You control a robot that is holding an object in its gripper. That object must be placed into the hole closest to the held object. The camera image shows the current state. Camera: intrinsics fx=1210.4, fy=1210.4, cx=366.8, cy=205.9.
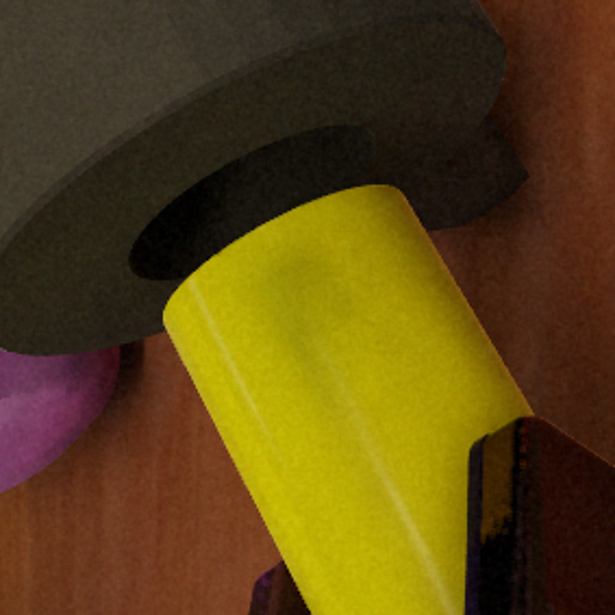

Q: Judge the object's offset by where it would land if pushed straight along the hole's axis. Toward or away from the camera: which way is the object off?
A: Toward the camera

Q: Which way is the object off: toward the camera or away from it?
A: Toward the camera, 2 mm.
